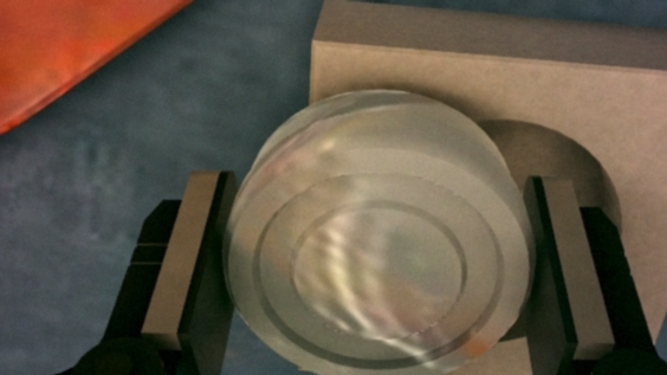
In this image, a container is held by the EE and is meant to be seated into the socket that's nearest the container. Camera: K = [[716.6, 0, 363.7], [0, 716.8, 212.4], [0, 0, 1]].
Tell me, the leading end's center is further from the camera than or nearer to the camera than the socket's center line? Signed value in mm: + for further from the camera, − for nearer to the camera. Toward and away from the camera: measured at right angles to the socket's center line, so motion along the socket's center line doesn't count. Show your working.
Leading end at (379, 208), socket at (487, 241)
Gap along the axis ≈ 4.8 mm
Pushed straight in, it lands at (379, 196)
Its miss has a component of 56.9 px nearer to the camera
Scale that way ≈ 4.27 px/mm
Offset = 56.9 / 4.27 = 13.3 mm
=> -13.3
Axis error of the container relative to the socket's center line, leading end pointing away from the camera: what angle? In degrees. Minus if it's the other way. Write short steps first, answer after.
Leading end at (379, 208)
20 mm back along its center line: (377, 272)
If it were straight, that would be at (378, 266)
The difference has a component of 6.1 px further from the camera
At about 4.93 px/mm, that's 6.1 / 4.93 = 1.2 mm
Its back end leans asin(1.2 / 20) = 3° that way, so its leading end points nearer to the camera
=> -3
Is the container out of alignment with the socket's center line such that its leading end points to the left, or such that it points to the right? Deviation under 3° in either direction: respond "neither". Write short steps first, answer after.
Leading end at (379, 208)
20 mm back along its center line: (377, 272)
If it were straight, that would be at (378, 266)
The difference has a component of 1.5 px to the left
At about 5.9 px/mm, that's 1.5 / 5.9 = 0.3 mm
Its back end leans asin(0.3 / 20) = 1° that way, so its leading end points to the right
=> neither
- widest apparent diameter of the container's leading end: 262 px
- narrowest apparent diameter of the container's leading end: 219 px
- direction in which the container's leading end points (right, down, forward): [0.03, -0.55, 0.83]
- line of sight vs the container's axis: 33°
